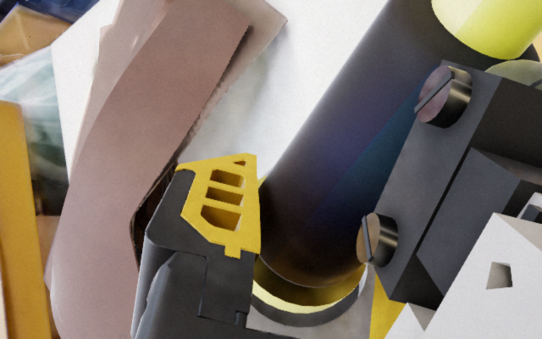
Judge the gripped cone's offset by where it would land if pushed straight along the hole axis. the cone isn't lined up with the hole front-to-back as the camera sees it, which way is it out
back, away from the camera

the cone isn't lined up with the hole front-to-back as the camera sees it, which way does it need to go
forward, toward the camera

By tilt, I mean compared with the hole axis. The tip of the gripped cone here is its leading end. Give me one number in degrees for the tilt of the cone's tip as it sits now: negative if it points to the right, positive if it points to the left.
+19.7°

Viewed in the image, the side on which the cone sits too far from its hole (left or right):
Left

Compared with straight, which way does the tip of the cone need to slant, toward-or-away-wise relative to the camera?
Away from the camera
